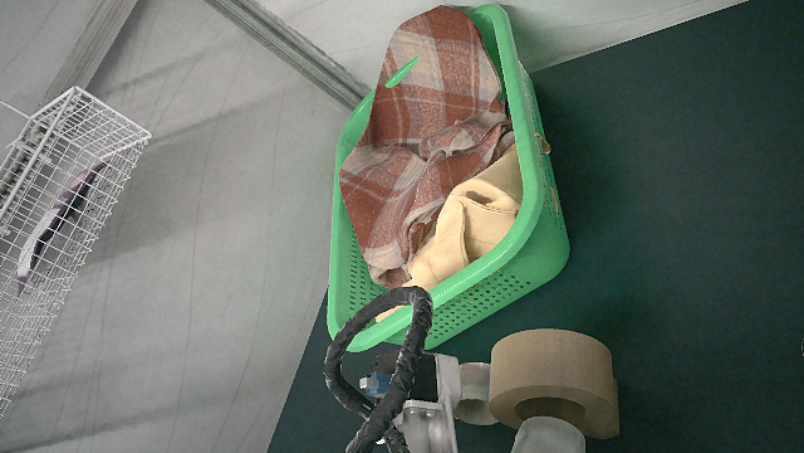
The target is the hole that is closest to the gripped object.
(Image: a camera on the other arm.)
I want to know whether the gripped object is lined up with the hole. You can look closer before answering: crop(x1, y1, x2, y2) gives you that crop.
crop(460, 313, 600, 453)
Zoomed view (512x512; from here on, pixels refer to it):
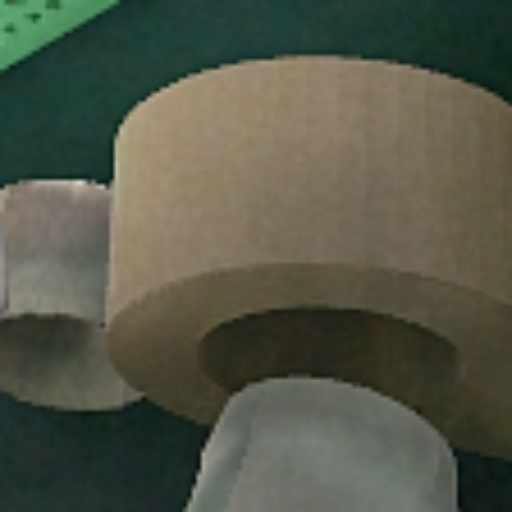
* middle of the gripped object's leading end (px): [337, 449]
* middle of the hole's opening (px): [329, 362]
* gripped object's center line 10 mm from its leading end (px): [327, 494]
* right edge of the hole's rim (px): [465, 369]
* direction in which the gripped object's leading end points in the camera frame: [0.31, -0.66, 0.68]
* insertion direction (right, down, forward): [0.12, -0.81, 0.58]
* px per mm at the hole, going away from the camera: 2.0
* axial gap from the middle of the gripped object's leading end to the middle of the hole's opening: 19.1 mm
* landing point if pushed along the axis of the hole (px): [337, 356]

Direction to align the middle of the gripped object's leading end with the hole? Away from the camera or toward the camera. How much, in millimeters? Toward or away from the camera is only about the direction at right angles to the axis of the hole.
Hard to tell from this view: somewhere between 1.0 mm toward and 9.0 mm away. I'd look again from closer, or from another side.

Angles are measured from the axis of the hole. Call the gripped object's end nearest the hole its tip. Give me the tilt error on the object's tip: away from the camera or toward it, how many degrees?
Away from the camera, 11°

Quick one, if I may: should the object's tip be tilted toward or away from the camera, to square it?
Toward

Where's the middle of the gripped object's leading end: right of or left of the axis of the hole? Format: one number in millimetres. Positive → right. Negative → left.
1.6
